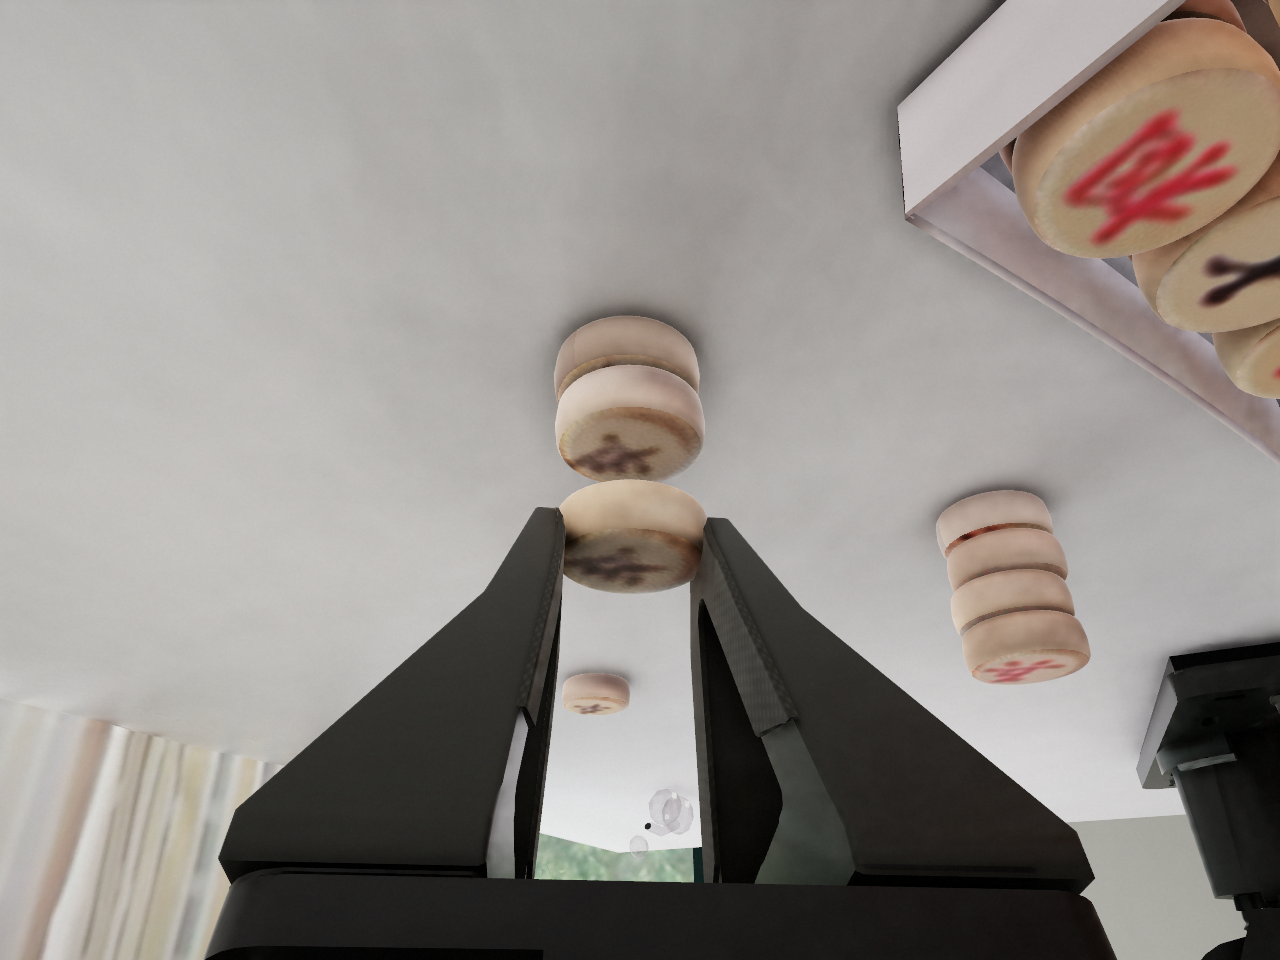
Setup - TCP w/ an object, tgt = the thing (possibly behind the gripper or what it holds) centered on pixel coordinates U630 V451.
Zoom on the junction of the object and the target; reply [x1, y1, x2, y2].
[480, 330, 720, 570]
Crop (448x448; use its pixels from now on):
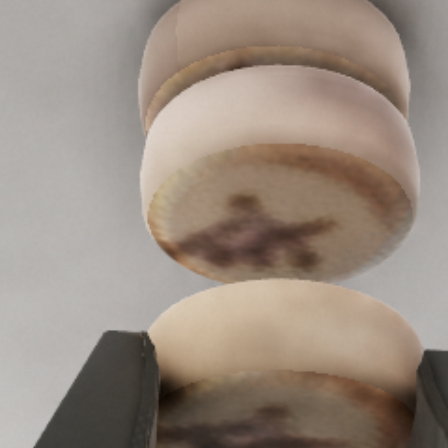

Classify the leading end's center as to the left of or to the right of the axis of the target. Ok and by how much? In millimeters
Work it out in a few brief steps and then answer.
Leading end at [282, 343], target at [280, 227]
Gap along the axis ≈ 10.5 mm
Pushed straight on, it lands at [282, 249]
Its miss has a component of 1.8 px to the right
Scale that way ≈ 10.45 px/mm
Offset = 1.8 / 10.45 = 0.2 mm
Answer: Right, 0.2 mm

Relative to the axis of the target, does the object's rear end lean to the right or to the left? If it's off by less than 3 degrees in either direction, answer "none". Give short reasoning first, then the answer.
Leading end at [282, 343]
10 mm back along its center line: [281, 441]
If it were straight, that would be at [283, 441]
The difference has a component of 2.2 px to the left
At about 11.15 px/mm, that's 2.2 / 11.15 = 0.2 mm
Its rear end leans asin(0.2 / 10) = 1° that way, so its leading end points to the right
Answer: none

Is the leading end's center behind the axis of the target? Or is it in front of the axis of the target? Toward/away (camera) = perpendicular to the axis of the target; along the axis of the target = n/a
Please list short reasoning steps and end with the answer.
Leading end at [282, 343], target at [280, 227]
Gap along the axis ≈ 10.5 mm
Pushed straight on, it lands at [282, 249]
Its miss has a component of 21.7 px away from the viewer
Scale that way ≈ 5.69 px/mm
Offset = 21.7 / 5.69 = 3.8 mm
Answer: Behind

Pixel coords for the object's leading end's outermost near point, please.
[282, 270]

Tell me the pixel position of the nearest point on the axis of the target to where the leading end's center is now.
[281, 323]
